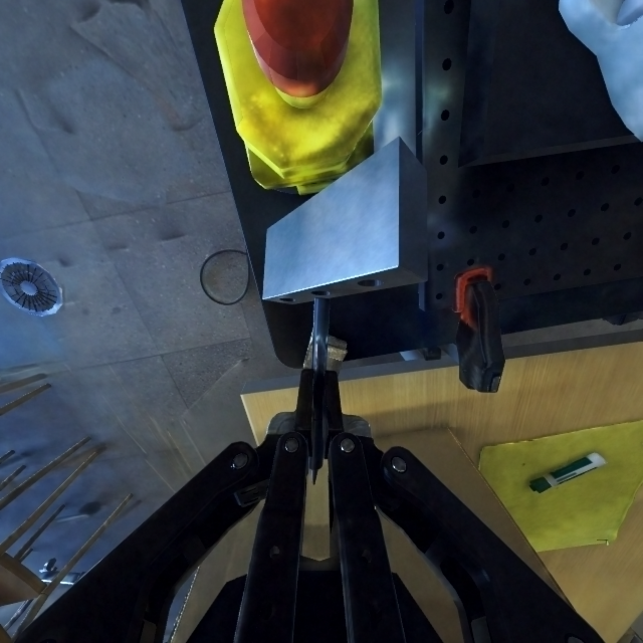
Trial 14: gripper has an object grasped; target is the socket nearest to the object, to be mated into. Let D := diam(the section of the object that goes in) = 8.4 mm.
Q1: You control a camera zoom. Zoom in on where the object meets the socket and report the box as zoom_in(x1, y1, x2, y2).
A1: zoom_in(270, 240, 380, 350)
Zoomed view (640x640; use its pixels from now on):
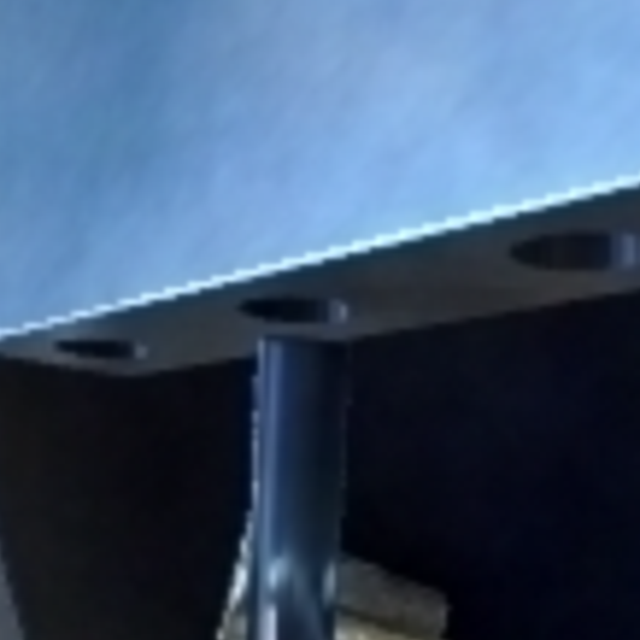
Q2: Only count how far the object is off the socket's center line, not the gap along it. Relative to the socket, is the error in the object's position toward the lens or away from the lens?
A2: Toward the lens
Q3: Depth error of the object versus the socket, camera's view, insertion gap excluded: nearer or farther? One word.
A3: nearer
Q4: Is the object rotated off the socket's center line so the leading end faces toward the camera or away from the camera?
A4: toward
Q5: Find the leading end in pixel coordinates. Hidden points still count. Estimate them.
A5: x=304, y=338
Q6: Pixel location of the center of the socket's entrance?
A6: x=297, y=310
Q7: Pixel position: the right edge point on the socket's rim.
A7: x=359, y=313
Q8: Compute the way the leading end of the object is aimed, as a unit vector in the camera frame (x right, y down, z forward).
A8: [0.05, -0.99, -0.14]
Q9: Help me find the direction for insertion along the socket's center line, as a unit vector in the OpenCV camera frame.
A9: [0.04, -0.99, 0.09]
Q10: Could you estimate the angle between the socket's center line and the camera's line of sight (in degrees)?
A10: 77.5 deg
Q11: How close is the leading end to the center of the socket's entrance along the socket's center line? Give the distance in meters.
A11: 0.0044 m
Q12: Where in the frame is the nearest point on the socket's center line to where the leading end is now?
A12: x=296, y=354
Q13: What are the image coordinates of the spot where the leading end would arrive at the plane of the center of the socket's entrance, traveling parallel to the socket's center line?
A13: x=306, y=292
